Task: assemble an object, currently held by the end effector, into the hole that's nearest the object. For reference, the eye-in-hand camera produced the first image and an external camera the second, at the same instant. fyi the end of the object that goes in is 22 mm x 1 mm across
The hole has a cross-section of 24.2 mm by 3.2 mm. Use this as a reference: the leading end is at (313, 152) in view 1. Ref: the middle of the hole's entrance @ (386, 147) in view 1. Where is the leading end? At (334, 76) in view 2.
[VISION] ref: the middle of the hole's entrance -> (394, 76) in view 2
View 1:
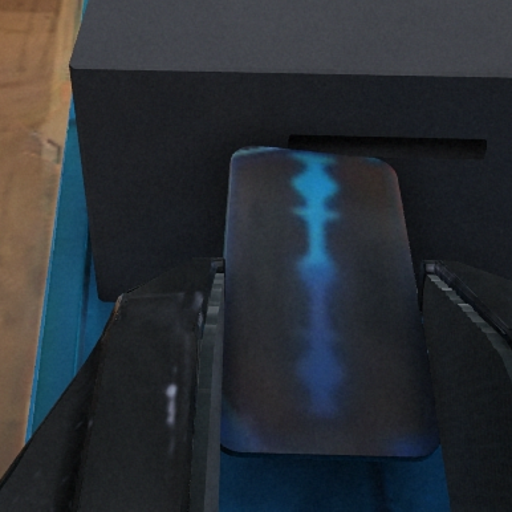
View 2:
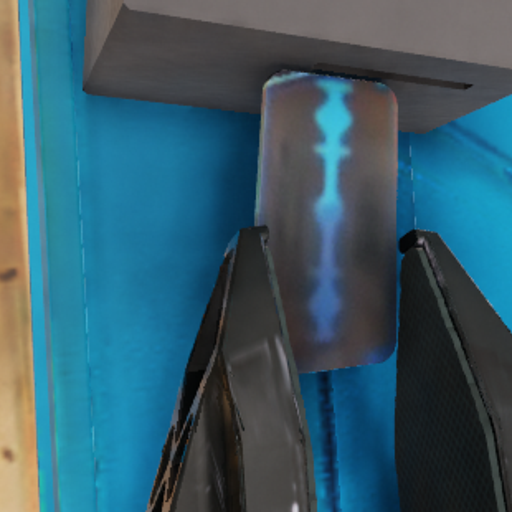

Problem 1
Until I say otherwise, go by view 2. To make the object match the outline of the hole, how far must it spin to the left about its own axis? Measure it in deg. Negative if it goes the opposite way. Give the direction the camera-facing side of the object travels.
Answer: +8
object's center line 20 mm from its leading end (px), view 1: (317, 284)
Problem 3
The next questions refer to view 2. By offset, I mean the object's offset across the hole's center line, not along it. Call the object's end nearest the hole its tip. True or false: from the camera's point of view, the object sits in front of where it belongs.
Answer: True
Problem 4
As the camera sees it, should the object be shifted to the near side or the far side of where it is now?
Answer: the far side
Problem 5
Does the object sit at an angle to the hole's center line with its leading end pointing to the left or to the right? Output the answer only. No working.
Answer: right
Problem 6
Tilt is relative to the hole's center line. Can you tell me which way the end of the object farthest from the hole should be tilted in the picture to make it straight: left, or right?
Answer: Right
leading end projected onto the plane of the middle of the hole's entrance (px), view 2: (334, 69)
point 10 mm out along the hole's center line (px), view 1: (392, 201)
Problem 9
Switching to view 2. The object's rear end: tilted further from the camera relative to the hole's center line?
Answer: yes
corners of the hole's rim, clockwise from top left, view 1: (288, 134), (488, 139), (484, 159), (287, 154)
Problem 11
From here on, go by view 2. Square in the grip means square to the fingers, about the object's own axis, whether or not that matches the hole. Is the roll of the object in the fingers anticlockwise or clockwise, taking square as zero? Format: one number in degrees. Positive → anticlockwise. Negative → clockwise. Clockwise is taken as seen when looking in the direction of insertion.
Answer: -7
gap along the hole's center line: 1.0 mm
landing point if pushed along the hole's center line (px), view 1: (313, 147)
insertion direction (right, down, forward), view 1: [0.07, -0.62, 0.78]
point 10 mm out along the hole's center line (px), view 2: (394, 146)
